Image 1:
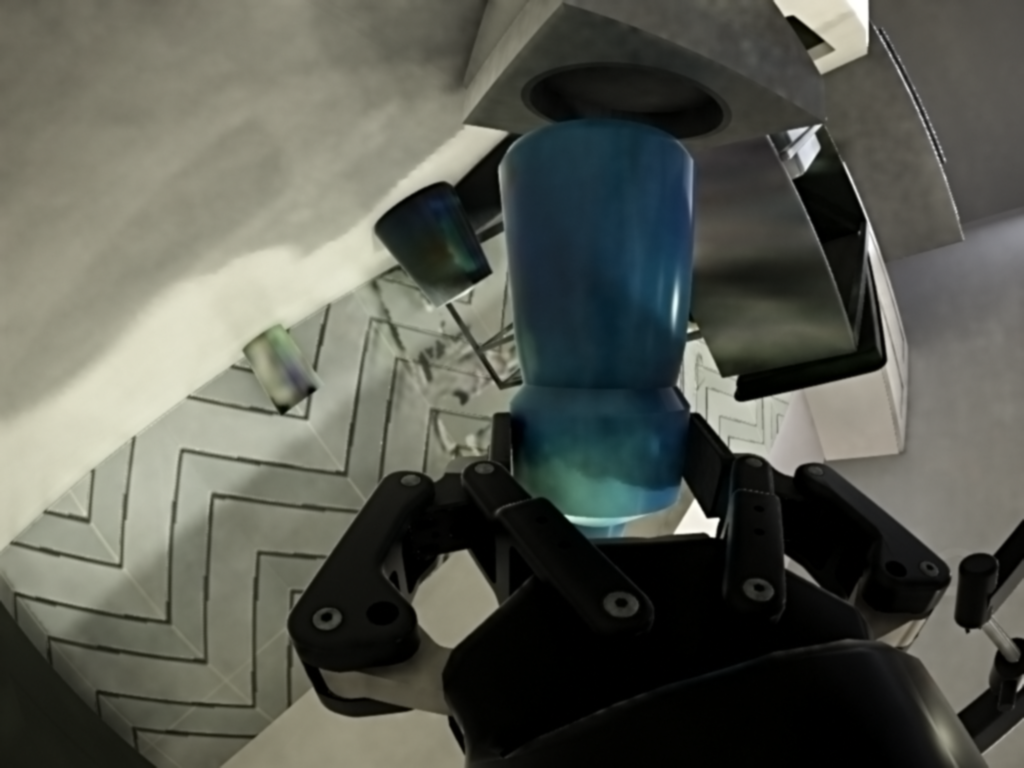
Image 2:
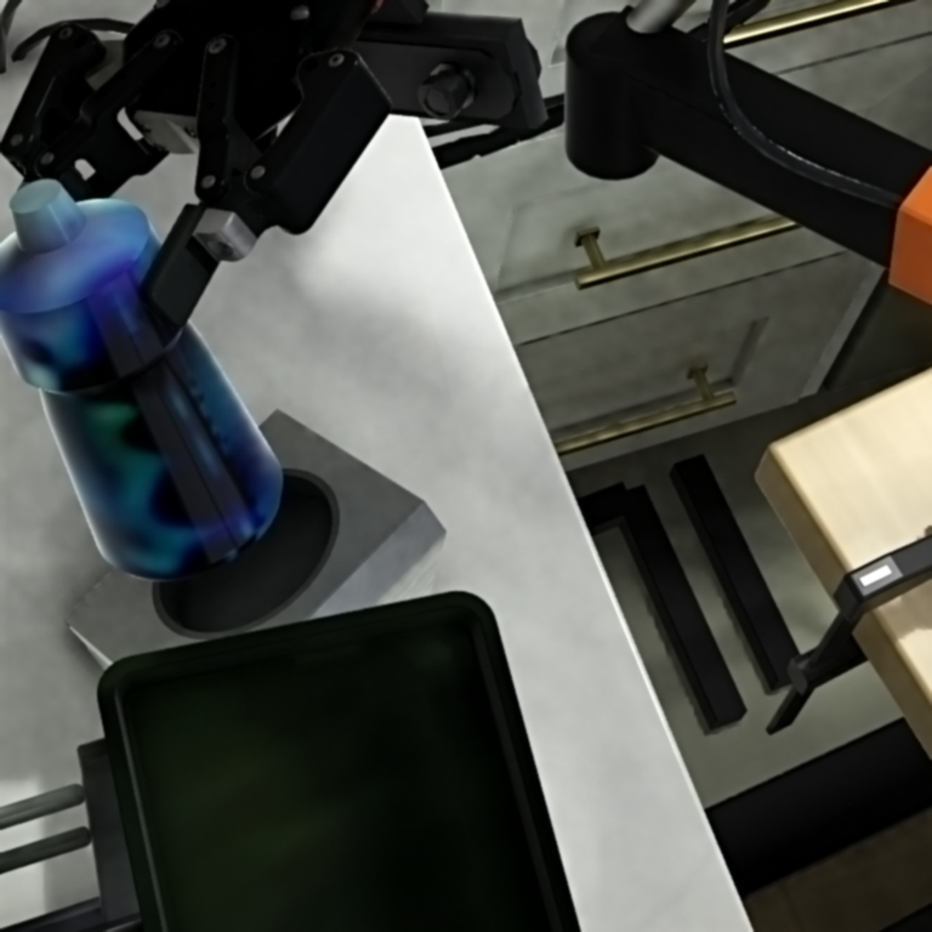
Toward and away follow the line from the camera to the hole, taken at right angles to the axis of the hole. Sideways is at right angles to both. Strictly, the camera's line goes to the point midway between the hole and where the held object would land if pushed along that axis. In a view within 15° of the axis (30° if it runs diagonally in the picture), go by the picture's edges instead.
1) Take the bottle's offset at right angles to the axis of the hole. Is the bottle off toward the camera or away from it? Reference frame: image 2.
away
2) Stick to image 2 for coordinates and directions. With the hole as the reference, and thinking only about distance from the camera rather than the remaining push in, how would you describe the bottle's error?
Further from the camera than the target
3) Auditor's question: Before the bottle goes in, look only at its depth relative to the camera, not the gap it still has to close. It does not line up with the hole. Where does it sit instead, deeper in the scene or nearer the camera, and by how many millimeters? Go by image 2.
Deeper in the scene, 7.4 mm
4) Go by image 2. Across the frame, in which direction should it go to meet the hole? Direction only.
right
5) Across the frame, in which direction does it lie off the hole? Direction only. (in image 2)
left
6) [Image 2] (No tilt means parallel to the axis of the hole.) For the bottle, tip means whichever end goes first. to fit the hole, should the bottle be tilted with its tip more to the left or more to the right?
right
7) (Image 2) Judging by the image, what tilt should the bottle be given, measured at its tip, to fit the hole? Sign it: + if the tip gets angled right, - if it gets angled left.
10.4°
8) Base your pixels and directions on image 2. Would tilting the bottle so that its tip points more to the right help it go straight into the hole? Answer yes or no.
yes
